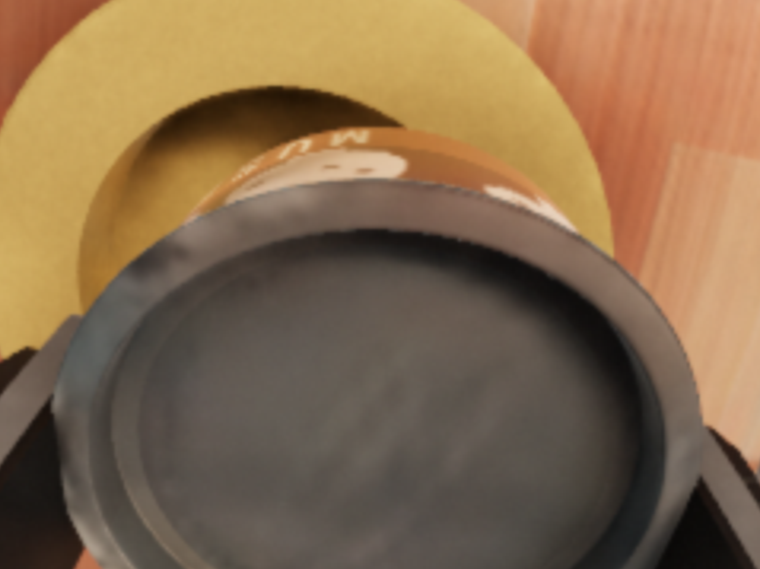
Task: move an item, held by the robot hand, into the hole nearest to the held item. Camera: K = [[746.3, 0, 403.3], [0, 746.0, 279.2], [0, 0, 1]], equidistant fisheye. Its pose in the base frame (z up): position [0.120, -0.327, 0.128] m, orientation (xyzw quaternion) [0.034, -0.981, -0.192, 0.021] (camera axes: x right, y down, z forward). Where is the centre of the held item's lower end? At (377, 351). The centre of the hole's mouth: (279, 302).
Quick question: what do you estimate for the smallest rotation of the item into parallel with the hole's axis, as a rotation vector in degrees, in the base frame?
[3, 0, 0]
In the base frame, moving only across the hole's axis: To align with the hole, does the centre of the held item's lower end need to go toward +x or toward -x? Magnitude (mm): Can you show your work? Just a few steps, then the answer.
Move to the right ≈ -14.7 mm, along [-0.99, 0.11, 0.00]
Move away from the viewer ≈ 2.0 mm, along [0.11, 0.99, 0.00]
x: -14.7 × -0.99 + 2.0 × 0.11 = 14.8 mm
Answer: +x, 14.8 mm
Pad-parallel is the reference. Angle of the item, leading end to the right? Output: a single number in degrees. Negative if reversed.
1
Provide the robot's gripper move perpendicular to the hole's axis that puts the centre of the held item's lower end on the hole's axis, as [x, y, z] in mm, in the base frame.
[14.9, 0.5, 0.0]
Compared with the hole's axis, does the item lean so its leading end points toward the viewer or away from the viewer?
toward
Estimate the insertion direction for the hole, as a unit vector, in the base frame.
[0.00, 0.00, -1.00]
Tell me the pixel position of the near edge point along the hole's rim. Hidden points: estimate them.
(310, 88)
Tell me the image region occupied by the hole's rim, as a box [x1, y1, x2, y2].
[77, 86, 495, 476]
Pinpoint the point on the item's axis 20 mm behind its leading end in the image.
(375, 442)
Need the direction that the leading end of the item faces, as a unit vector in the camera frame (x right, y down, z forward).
[-0.02, -0.42, 0.91]
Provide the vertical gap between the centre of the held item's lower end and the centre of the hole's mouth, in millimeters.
14.8 mm
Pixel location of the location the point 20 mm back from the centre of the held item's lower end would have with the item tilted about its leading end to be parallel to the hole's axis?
(376, 435)
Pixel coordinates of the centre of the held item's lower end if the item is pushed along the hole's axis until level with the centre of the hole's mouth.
(377, 305)
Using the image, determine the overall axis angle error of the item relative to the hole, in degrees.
3 degrees
